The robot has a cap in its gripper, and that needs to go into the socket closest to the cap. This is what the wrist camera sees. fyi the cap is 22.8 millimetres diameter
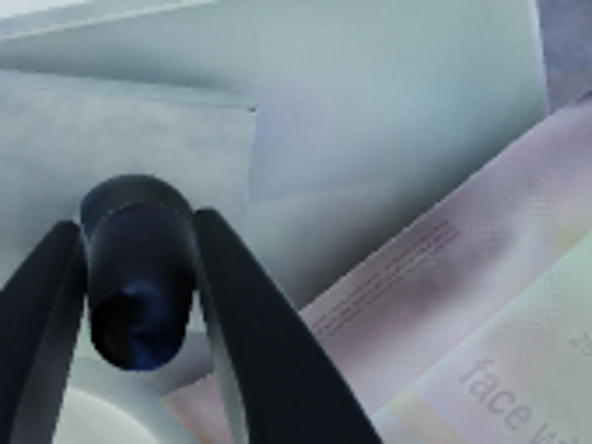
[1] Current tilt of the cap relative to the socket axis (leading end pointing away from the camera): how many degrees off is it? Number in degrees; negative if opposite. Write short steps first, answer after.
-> If it were straight, the cap would be seen about 16° from end-on
It's seen about 23° from end-on
Its tail end leans 23 - 16 = 7° away from the camera, so its leading end points toward the camera
So: -7
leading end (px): (143, 252)
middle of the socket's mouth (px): (134, 236)
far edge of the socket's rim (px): (129, 296)
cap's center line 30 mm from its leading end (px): (138, 318)
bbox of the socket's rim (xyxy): [71, 174, 198, 295]
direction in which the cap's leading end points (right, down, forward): [0.04, -0.27, 0.96]
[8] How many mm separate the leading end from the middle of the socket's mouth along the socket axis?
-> Can't tell exactly at this size: probably 0 to 11 mm. A closer look would settle it.
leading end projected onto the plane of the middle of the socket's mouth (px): (144, 245)
